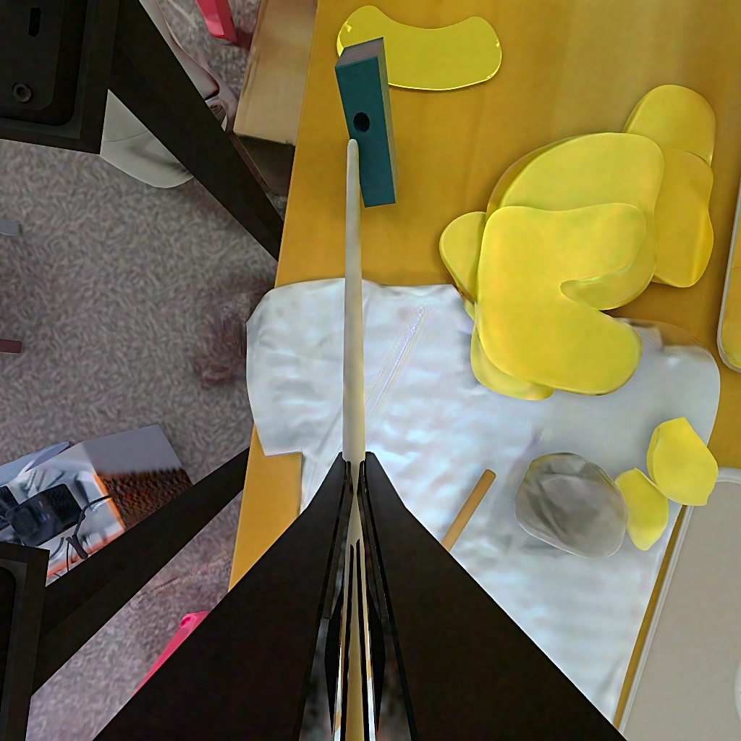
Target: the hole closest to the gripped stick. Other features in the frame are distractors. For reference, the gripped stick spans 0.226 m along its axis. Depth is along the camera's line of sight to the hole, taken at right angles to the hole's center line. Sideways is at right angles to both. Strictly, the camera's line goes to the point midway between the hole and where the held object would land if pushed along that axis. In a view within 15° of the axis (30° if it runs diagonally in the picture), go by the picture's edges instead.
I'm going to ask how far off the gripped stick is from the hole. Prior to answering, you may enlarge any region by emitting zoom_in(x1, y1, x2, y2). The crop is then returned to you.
zoom_in(320, 100, 420, 200)
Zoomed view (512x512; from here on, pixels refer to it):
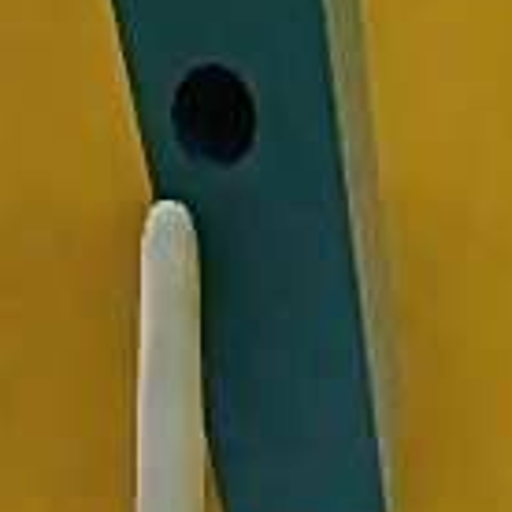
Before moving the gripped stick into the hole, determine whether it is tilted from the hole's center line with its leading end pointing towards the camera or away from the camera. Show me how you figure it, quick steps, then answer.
Leading end at (169, 216)
20 mm back along its center line: (170, 389)
If it were straight, that would be at (137, 328)
The difference has a component of 46.3 px away from the camera
At about 12.62 px/mm, that's 46.3 / 12.62 = 3.7 mm
Its tail end leans asin(3.7 / 20) = 11° that way, so its leading end points towards the camera
Answer: Towards
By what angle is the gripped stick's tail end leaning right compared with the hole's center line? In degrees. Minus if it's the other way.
11
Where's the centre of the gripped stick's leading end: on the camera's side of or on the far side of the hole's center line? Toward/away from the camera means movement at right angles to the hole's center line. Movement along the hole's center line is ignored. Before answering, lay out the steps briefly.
Leading end at (169, 216), hole at (213, 118)
Gap along the axis ≈ 6.4 mm
Pushed straight in, it lands at (179, 184)
Its miss has a component of 75.6 px away from the camera
Scale that way ≈ 13.12 px/mm
Offset = 75.6 / 13.12 = 5.8 mm
Answer: Far side
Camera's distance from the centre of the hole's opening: 17.1 cm
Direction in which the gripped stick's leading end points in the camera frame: [-0.02, -0.96, 0.27]
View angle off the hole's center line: 20°
